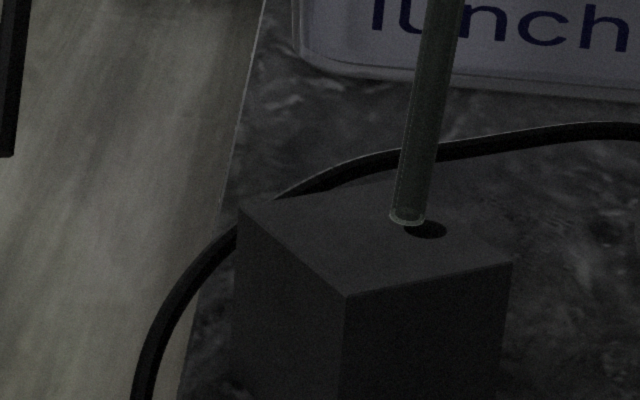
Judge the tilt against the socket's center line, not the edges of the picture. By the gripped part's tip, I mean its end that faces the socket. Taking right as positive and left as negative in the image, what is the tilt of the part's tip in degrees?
-4°
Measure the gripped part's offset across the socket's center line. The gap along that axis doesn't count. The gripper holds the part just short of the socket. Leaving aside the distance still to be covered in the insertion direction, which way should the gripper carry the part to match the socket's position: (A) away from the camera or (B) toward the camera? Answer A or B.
B
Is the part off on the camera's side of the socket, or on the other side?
the other side
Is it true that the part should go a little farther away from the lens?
No
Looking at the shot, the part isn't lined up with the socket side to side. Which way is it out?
Left
